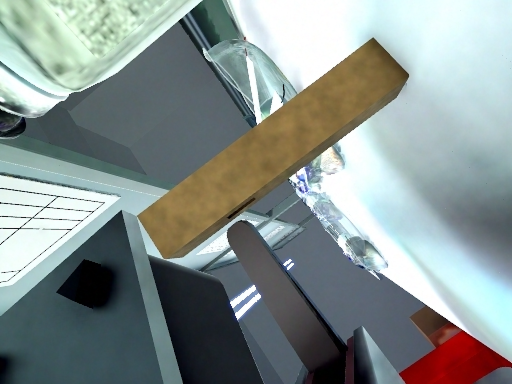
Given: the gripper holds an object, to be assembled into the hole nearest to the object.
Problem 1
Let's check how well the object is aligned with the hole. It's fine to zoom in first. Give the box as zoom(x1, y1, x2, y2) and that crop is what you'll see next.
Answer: zoom(150, 170, 300, 320)
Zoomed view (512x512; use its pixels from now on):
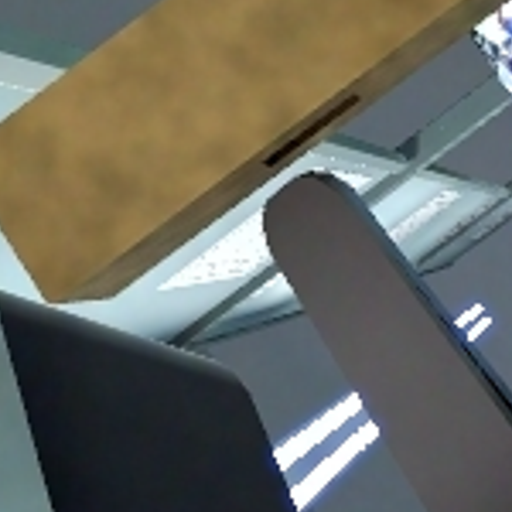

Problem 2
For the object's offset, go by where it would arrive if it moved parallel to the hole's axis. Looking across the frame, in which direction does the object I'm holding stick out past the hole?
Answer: To the left.

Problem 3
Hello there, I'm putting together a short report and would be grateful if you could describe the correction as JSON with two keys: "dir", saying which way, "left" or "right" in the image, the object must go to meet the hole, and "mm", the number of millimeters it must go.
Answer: {"dir": "right", "mm": 5}

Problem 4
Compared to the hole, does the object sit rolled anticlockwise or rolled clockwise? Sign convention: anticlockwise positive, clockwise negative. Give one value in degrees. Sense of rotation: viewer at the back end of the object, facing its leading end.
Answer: 20

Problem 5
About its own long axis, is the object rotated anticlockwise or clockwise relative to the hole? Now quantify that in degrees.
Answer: Anticlockwise, 20 deg

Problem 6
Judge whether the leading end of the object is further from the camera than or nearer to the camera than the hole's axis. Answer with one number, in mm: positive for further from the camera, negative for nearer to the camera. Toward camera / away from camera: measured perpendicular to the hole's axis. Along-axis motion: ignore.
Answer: -3

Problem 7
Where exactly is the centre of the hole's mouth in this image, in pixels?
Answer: (311, 130)

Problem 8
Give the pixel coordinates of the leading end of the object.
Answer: (288, 186)

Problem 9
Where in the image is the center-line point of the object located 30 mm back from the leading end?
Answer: (475, 453)

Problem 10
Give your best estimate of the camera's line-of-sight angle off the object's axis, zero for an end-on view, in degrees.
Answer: 79 deg

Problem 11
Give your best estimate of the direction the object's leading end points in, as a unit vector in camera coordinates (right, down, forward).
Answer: [-0.58, -0.78, 0.23]

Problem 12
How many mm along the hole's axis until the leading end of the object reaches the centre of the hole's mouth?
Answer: 4 mm

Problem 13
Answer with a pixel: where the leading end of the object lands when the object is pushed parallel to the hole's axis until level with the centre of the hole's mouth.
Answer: (266, 155)

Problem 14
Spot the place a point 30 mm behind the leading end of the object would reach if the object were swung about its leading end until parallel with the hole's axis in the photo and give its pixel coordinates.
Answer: (475, 452)
